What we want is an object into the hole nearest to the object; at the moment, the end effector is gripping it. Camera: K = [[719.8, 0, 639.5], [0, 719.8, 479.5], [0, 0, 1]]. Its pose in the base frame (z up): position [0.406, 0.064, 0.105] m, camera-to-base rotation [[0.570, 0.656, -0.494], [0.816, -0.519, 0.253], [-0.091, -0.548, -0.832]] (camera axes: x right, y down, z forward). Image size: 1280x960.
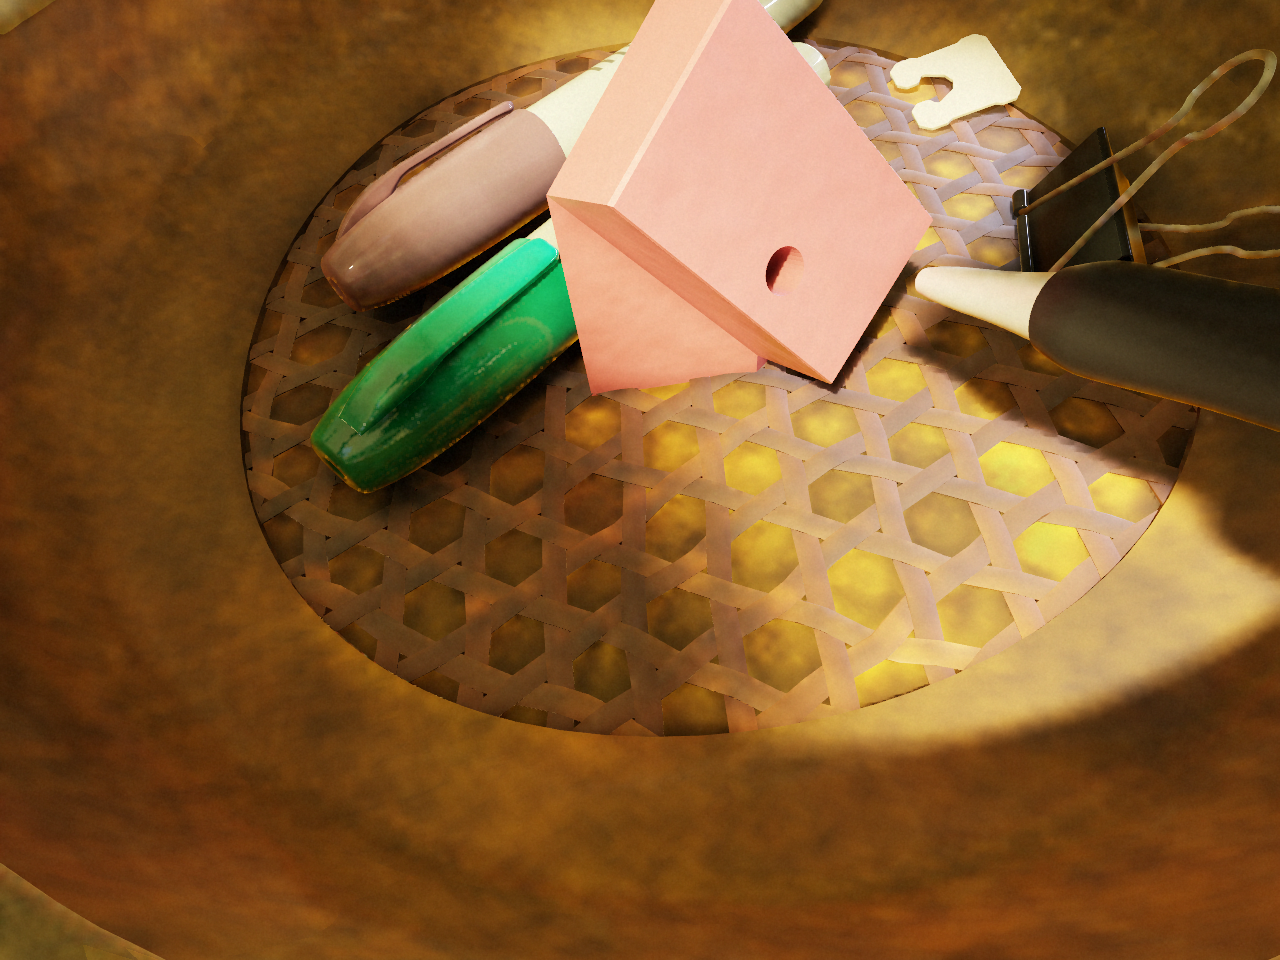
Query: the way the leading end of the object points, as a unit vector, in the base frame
[-0.91, 0.03, -0.41]
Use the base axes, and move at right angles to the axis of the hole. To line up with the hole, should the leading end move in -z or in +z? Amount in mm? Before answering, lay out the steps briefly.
Move down in the image ≈ 2.4 mm, along [0.34, -0.56, -0.76]
Move away from the camera ≈ -3.9 mm, along [0.23, 0.83, -0.51]
z: 2.4 × -0.76 + -3.9 × -0.51 = 0.2 mm
Final answer: +z, 0.2 mm
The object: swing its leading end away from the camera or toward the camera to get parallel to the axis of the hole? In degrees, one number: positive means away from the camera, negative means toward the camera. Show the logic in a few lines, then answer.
If it were straight, the object would be seen about 51° from end-on
It's seen about 49° from end-on
Its back end leans 51 - 49 = 2° toward the camera, so its leading end points away from the camera
Final answer: -2
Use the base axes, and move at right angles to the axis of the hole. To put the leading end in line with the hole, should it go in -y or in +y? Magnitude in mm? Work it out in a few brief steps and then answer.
Move down in the image ≈ 2.4 mm, along [0.34, -0.56, -0.76]
Move away from the camera ≈ -3.9 mm, along [0.23, 0.83, -0.51]
y: 2.4 × -0.56 + -3.9 × 0.83 = -4.6 mm
Final answer: -y, 4.6 mm
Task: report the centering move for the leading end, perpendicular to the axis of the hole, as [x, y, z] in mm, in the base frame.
[-0.1, -4.6, 0.2]
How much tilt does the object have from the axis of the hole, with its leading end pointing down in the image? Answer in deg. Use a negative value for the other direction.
-1
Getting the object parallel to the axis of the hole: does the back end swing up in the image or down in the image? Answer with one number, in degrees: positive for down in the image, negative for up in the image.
-1
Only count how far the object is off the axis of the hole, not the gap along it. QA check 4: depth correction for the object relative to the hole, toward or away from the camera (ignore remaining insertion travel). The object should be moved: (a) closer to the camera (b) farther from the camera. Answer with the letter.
a
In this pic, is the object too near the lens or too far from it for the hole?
Too far
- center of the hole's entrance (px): [785, 271]
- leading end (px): [922, 280]
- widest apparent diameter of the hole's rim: 51 px
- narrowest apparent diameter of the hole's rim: 37 px
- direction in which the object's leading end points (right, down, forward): [-0.46, -0.39, 0.80]
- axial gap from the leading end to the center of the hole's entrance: 19.7 mm
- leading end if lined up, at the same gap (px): [894, 296]
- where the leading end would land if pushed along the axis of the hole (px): [810, 258]
